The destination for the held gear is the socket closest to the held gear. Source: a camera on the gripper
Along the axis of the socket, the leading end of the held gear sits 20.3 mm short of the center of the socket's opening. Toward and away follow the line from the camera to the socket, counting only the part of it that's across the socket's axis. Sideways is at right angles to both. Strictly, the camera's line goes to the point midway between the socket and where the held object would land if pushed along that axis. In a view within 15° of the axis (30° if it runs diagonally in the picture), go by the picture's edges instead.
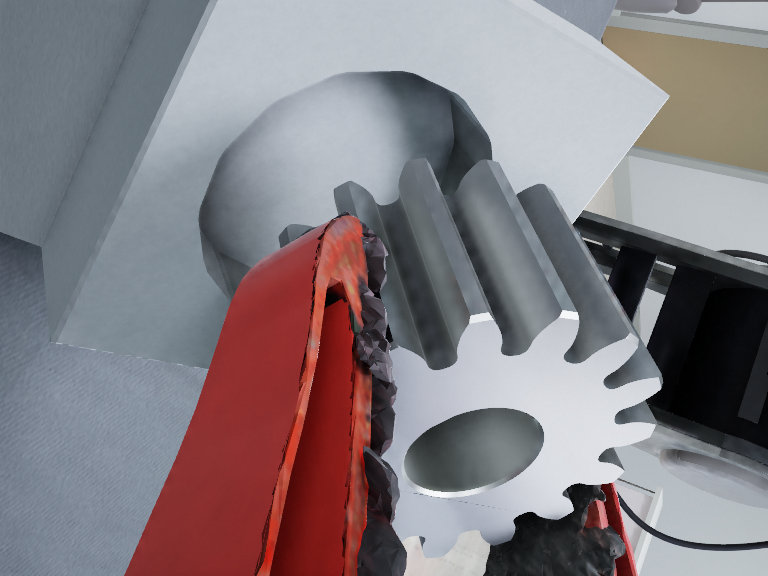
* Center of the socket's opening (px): [354, 215]
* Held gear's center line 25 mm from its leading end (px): [473, 454]
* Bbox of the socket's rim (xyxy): [200, 71, 493, 331]
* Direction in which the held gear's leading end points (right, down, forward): [-0.20, -0.68, 0.71]
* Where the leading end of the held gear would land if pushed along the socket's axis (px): [366, 206]
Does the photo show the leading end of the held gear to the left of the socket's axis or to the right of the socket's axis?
Right
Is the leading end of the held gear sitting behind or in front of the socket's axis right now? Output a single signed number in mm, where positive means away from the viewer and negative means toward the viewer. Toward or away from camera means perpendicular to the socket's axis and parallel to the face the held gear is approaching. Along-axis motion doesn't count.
-0.2
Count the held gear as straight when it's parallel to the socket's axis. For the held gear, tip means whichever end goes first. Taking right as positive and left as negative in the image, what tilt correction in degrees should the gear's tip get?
-9°
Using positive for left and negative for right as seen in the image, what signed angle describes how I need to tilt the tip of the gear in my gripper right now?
9°
